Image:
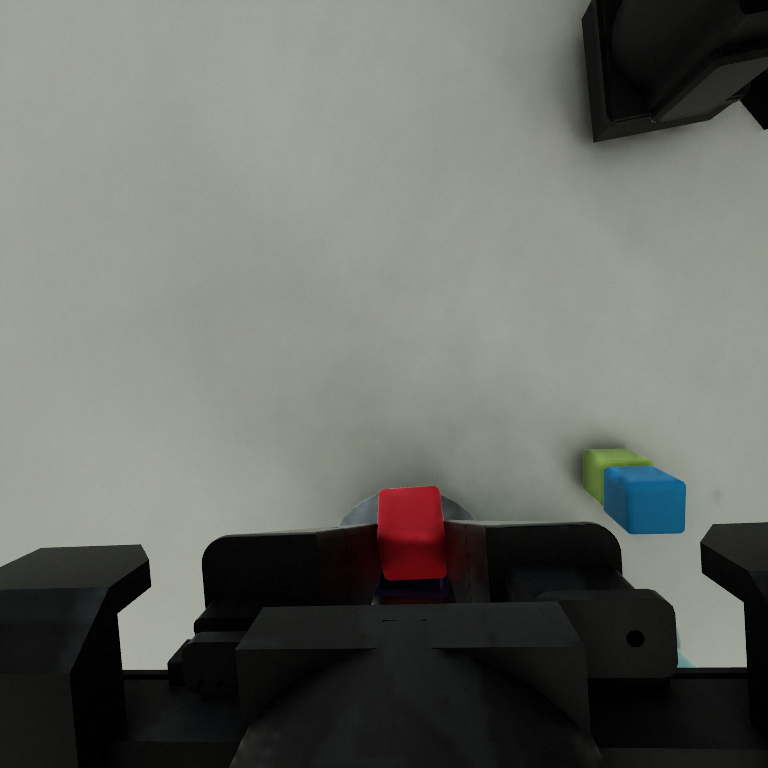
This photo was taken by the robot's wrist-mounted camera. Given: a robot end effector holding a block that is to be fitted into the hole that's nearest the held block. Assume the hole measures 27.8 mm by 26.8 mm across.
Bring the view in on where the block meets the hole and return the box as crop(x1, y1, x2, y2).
crop(320, 470, 480, 630)
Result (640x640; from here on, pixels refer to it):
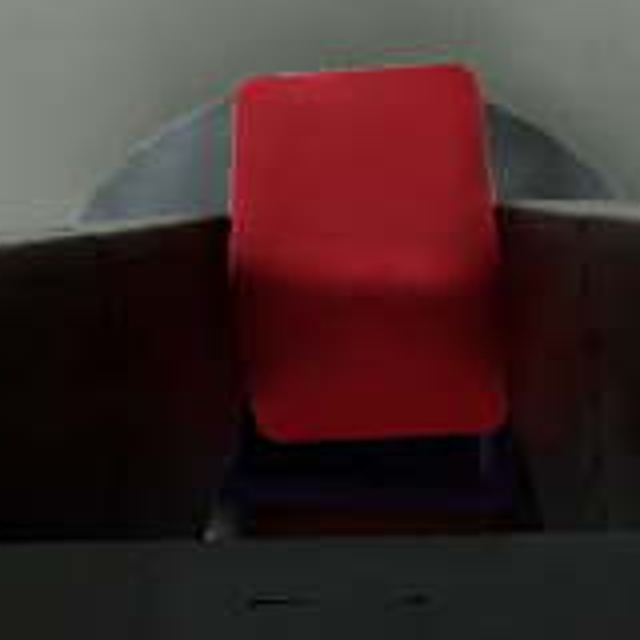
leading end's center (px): (377, 327)
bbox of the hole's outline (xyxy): [223, 227, 493, 488]
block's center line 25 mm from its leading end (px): (359, 172)
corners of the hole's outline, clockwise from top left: (243, 227), (479, 236), (493, 488), (223, 474)
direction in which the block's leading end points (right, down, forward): [0.11, 0.83, 0.54]
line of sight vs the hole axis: 29°
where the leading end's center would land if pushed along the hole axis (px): (376, 352)
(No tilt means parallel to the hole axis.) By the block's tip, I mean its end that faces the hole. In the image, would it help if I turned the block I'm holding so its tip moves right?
No
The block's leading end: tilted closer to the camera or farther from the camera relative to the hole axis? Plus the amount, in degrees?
closer, 3°
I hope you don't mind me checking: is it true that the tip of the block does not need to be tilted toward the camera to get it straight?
Yes
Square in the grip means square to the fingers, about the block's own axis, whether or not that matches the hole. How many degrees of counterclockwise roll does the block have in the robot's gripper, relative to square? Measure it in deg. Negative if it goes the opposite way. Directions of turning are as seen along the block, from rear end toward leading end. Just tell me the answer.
1
